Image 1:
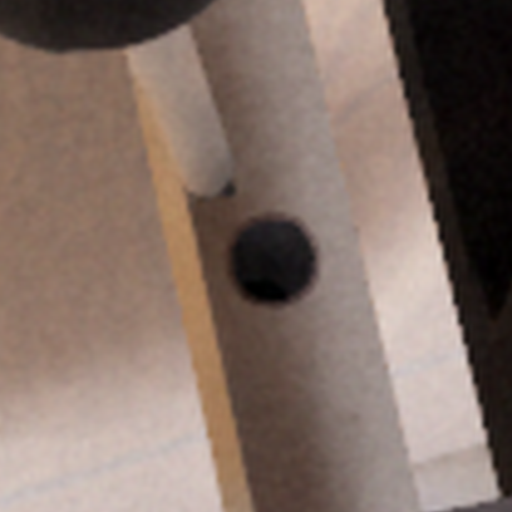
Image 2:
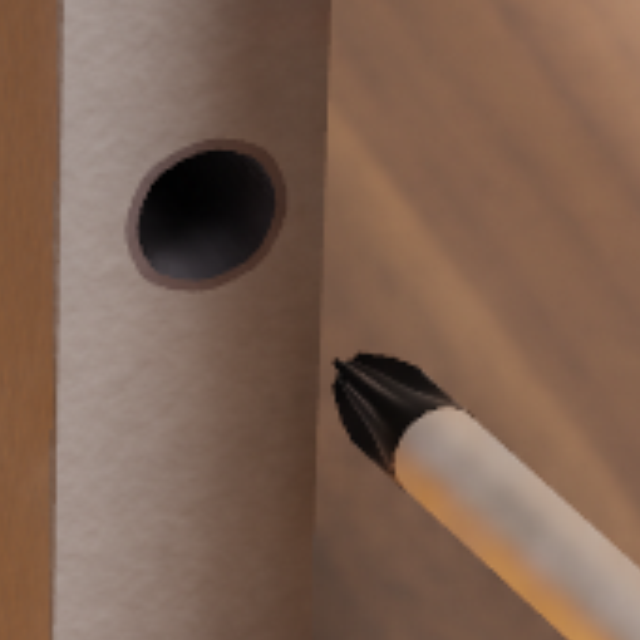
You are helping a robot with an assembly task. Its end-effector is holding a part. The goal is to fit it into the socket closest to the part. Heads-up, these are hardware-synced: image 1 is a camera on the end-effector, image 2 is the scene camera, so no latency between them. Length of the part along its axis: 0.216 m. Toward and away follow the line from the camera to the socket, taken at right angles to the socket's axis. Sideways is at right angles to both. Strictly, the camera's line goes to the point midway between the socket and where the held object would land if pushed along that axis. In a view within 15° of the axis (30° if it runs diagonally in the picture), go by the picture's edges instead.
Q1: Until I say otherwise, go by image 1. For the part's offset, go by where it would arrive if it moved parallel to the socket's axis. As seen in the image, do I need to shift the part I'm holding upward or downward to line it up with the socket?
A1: downward
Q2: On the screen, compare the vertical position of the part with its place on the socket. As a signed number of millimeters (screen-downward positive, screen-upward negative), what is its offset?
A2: -5.5 mm
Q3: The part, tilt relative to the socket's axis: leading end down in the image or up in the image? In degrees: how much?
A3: 2° up
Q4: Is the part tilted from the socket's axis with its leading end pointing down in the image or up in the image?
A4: Up
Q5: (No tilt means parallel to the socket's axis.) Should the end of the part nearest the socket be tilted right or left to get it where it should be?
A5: left
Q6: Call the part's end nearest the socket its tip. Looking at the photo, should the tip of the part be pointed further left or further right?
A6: It should be pointed further left.
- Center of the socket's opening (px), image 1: [273, 259]
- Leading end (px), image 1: [213, 189]
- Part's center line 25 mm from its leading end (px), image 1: [194, 136]
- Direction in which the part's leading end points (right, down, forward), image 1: [0.04, 0.30, 0.95]
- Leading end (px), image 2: [347, 370]
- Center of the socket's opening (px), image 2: [206, 215]
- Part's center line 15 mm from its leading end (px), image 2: [468, 481]
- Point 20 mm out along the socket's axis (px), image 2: [326, 368]
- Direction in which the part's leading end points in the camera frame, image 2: [-0.44, -0.42, 0.79]
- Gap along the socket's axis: 9.8 mm
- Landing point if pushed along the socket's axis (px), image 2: [289, 296]
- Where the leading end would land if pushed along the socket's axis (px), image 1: [210, 210]
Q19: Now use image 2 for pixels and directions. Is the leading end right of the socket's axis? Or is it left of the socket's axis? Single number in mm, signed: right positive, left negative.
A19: 1.0
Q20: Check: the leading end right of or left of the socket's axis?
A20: Right
